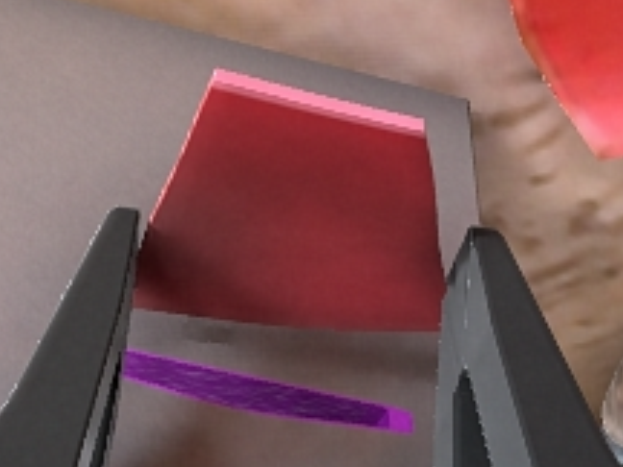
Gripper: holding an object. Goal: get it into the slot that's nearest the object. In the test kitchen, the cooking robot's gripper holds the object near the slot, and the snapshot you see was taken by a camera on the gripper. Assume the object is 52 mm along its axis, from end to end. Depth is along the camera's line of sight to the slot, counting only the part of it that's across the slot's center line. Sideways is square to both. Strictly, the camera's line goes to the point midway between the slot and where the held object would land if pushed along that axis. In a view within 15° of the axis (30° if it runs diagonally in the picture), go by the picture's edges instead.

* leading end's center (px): (281, 319)
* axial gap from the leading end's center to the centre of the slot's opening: 12 mm
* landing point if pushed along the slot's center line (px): (250, 366)
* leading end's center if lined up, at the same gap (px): (263, 343)
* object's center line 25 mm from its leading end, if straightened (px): (354, 205)

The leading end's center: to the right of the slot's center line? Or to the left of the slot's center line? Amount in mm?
0 mm

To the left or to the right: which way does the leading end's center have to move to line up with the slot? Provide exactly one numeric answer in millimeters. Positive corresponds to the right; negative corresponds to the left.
0

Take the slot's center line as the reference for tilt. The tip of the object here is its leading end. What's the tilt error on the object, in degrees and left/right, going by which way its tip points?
10° right

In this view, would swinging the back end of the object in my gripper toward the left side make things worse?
Yes

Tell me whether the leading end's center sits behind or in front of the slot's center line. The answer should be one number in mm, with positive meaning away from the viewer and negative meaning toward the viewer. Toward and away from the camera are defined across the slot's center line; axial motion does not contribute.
5

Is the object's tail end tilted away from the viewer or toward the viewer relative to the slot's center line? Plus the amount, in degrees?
15° toward

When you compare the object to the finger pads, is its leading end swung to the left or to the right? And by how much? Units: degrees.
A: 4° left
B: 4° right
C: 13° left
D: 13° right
B
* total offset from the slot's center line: 5 mm
